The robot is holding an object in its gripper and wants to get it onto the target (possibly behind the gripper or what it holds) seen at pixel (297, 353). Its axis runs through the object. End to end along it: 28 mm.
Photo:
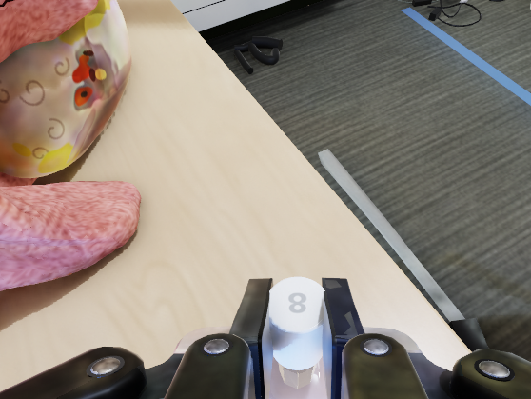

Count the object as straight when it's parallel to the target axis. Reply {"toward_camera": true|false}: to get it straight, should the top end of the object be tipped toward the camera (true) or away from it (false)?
{"toward_camera": true}
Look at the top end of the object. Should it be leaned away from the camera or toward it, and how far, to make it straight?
Toward the camera, 5 degrees
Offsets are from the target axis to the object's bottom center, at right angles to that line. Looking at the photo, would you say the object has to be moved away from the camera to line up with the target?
No
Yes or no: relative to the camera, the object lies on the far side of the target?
Yes
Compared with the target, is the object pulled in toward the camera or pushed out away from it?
Pushed out
